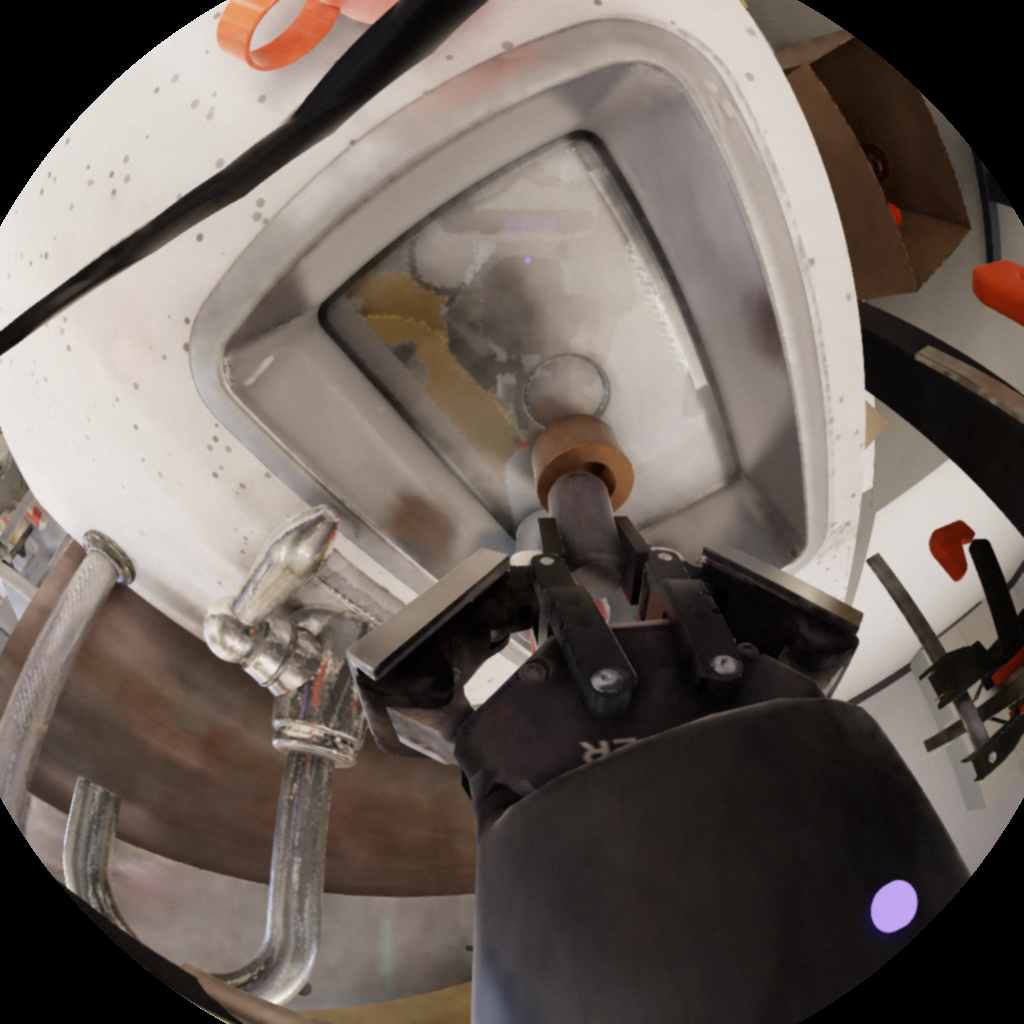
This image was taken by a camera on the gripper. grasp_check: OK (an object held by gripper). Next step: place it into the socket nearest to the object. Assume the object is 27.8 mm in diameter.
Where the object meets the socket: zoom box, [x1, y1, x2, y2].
[480, 410, 690, 620]
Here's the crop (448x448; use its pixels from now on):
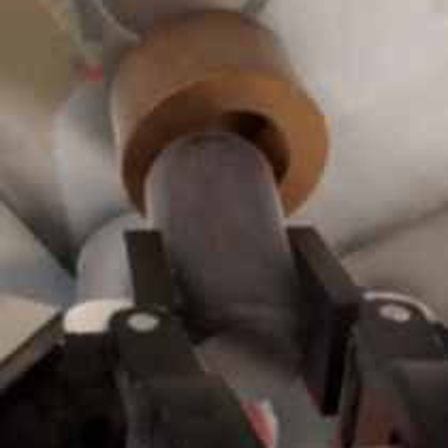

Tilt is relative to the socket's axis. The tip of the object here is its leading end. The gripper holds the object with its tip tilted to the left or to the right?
The tip is tilted to the right.

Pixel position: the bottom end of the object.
[207, 173]

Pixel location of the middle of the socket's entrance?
[227, 163]

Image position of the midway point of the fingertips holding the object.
[217, 264]

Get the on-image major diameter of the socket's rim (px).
128 px

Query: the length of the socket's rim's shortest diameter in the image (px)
100 px

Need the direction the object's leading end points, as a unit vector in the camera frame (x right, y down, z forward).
[0.01, -0.67, 0.74]

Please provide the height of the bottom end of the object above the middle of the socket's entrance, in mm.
2 mm

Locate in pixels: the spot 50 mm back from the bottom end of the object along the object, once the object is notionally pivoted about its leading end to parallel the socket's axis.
[254, 347]

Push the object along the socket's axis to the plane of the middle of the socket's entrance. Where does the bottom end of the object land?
[205, 168]
